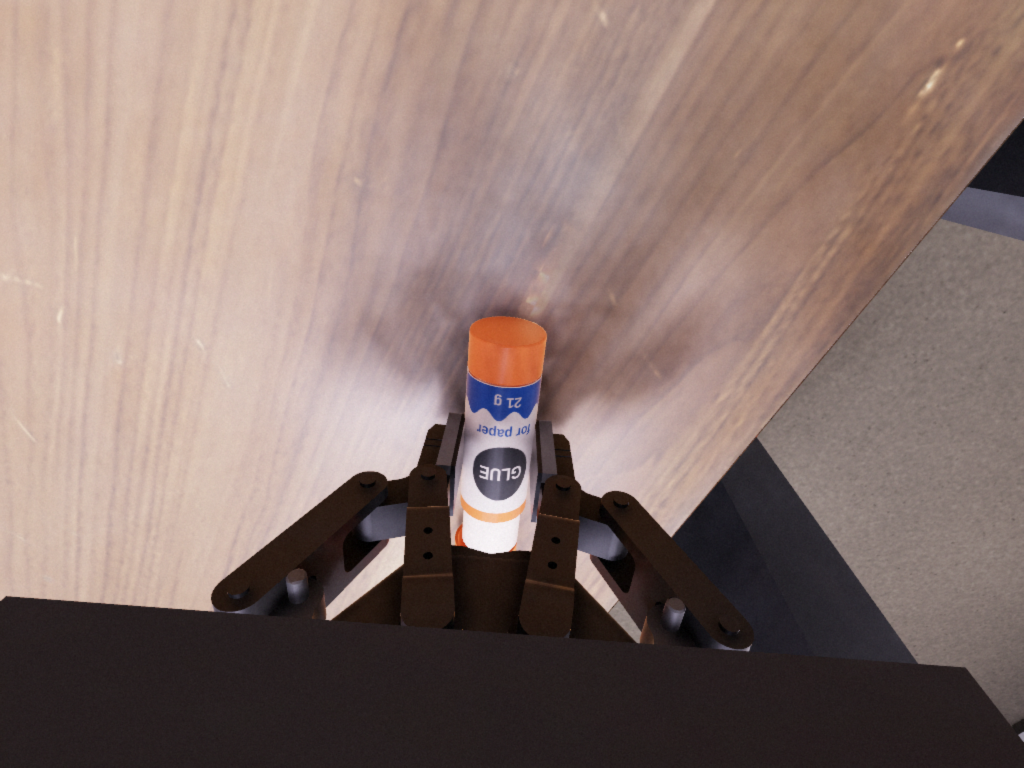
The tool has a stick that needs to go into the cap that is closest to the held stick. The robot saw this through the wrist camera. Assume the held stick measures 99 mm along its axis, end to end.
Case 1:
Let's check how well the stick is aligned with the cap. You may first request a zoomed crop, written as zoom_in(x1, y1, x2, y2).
zoom_in(380, 340, 680, 640)
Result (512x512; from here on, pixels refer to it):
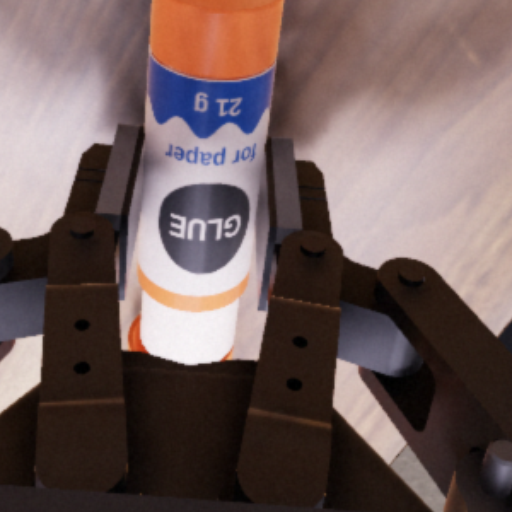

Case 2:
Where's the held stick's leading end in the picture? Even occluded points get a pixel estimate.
[187, 332]

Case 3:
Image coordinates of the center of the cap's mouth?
[181, 336]

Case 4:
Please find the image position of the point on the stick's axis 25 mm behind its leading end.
[194, 258]

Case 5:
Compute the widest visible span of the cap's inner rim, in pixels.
96

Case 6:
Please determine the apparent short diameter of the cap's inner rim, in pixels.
67

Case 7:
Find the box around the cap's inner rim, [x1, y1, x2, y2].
[133, 303, 228, 372]

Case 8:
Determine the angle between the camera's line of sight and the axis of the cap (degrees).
46.6

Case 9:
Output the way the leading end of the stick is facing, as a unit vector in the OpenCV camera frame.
[-0.09, 0.88, 0.47]

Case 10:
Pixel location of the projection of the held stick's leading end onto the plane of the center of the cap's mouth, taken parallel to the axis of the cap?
[187, 337]

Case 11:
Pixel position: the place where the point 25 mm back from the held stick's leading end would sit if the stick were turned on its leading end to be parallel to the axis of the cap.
[193, 257]

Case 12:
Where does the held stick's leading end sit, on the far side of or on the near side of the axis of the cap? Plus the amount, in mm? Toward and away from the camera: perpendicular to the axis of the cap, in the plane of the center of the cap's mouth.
0.2 mm to the near side

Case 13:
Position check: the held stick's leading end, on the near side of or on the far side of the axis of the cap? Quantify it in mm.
0.2 mm to the near side

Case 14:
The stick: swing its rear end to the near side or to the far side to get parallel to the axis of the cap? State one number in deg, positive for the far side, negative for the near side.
1.0
